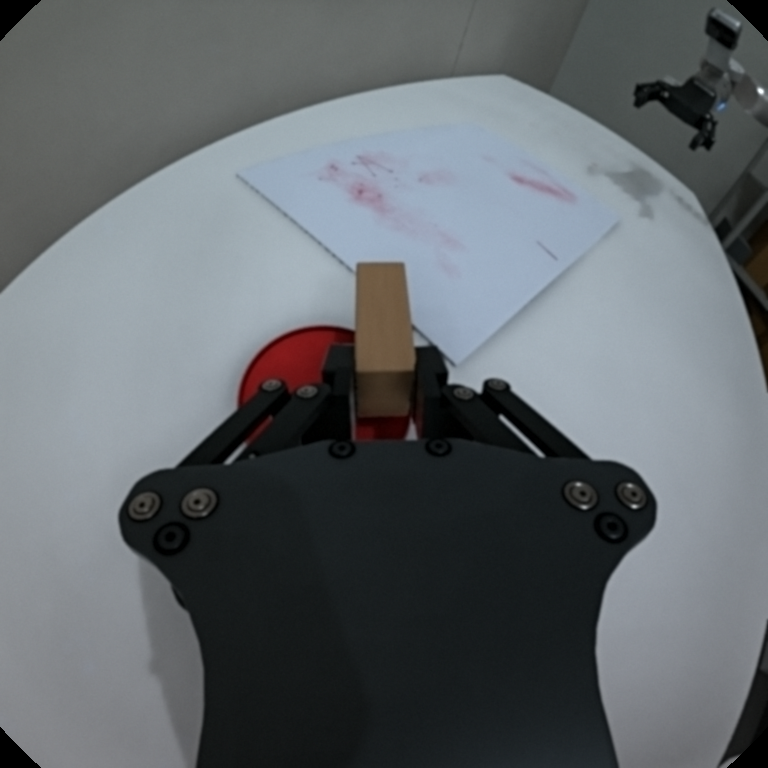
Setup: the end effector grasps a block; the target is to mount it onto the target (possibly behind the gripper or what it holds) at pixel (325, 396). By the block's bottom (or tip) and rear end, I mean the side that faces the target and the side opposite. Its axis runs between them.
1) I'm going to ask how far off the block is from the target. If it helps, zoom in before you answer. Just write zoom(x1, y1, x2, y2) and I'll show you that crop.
zoom(190, 150, 630, 590)
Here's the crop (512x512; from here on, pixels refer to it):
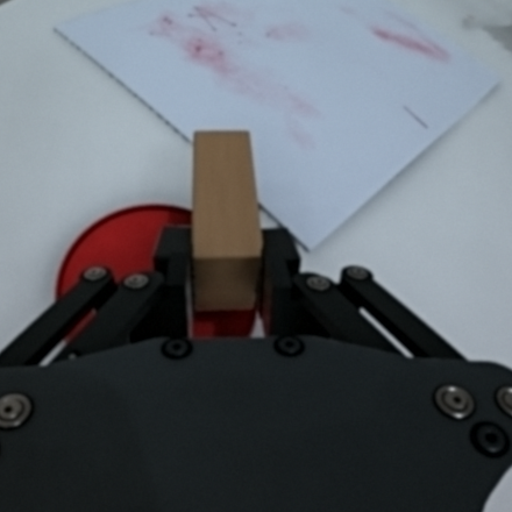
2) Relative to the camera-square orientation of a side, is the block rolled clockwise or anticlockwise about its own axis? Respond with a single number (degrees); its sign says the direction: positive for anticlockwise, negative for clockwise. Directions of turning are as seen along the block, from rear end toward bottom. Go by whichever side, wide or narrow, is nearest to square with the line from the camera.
+4.0
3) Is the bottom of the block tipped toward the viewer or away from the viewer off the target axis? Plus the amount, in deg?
0.5 degrees toward
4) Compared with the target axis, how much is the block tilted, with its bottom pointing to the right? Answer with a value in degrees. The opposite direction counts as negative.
+8.3
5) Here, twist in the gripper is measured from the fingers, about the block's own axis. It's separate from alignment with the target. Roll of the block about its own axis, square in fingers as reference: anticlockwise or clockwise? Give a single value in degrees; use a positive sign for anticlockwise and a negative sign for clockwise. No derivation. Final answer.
+1.5
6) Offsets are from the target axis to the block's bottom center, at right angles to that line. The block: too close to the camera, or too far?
Too far
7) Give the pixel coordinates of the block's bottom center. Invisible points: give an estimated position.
[221, 246]
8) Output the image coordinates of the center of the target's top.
[157, 286]
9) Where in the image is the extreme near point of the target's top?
[134, 387]
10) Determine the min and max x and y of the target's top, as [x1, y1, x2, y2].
[54, 203, 258, 388]
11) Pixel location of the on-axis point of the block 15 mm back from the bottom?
[223, 218]
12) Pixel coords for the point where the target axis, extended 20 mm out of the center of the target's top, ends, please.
[159, 253]
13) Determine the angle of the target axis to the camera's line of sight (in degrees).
25.9
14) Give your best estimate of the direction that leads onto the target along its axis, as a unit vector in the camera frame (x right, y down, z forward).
[-0.17, 0.47, 0.87]
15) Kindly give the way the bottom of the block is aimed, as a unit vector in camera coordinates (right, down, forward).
[-0.03, 0.50, 0.87]
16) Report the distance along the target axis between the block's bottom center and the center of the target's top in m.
0.0031 m
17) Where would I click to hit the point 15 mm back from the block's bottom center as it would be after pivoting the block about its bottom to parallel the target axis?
[230, 219]
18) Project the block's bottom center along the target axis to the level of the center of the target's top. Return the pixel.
[220, 251]
